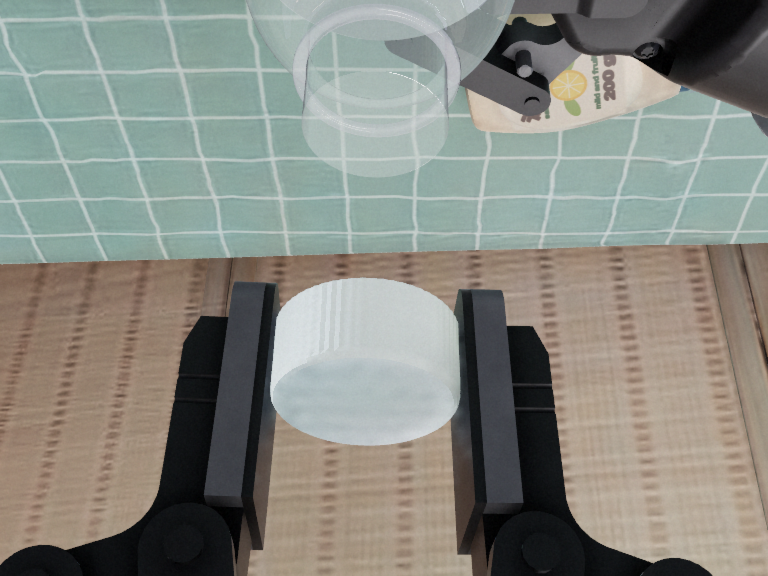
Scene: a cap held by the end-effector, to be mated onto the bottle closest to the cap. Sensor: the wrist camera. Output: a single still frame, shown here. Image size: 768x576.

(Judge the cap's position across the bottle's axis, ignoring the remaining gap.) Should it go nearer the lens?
Yes
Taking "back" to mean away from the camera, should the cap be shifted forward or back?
forward
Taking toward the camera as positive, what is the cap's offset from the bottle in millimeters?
-12 mm
